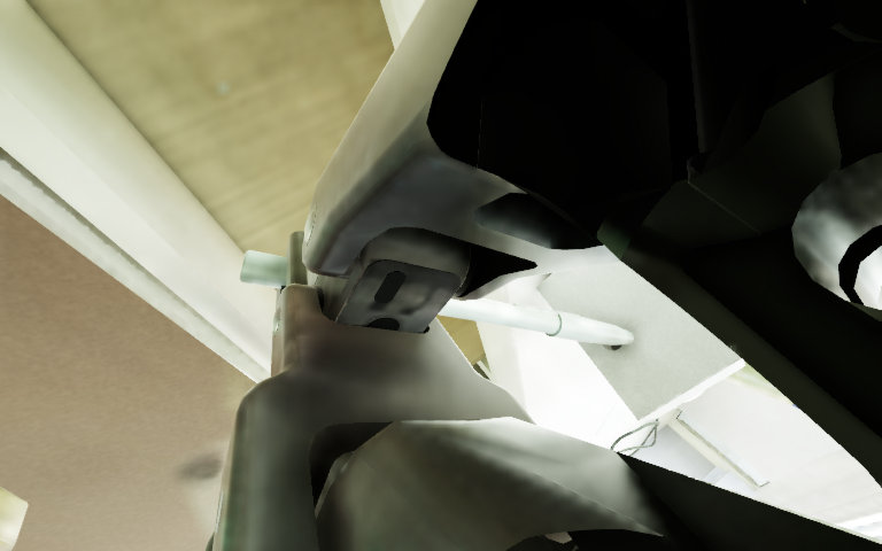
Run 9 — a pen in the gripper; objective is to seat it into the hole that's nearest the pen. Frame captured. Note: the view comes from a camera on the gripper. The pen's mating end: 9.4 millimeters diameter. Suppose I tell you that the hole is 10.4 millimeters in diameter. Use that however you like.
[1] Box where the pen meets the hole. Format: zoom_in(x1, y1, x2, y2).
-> zoom_in(560, 270, 680, 390)
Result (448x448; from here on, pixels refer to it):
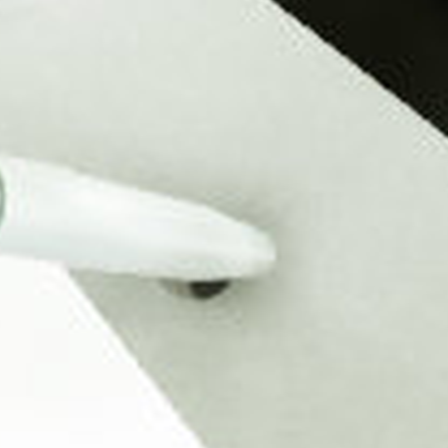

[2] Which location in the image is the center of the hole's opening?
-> (191,260)

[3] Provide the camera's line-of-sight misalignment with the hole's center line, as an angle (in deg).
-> 17

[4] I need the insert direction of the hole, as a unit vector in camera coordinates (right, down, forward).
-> [0.66, 0.27, 0.70]

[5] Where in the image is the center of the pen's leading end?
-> (251,252)

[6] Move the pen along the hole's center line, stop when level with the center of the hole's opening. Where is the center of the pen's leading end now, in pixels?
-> (255,255)

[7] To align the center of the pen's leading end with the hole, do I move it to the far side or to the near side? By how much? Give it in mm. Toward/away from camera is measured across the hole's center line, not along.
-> 6 mm to the far side

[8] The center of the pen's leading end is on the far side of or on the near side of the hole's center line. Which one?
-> near side

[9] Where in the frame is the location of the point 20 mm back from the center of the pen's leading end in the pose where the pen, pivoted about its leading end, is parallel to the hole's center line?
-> (202,229)

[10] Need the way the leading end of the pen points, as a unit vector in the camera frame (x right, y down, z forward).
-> [0.86, 0.20, 0.47]

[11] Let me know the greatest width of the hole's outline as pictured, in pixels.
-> 87

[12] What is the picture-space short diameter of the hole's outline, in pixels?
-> 79

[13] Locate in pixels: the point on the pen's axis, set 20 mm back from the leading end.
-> (149,234)

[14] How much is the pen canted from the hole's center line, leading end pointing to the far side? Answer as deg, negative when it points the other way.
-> -15

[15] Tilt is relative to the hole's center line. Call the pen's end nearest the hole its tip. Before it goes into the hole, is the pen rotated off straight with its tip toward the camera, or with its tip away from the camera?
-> It's rotated with its tip toward the camera.

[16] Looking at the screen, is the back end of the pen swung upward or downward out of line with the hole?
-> downward

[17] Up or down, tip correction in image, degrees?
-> Down 9°

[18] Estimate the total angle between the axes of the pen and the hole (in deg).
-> 18
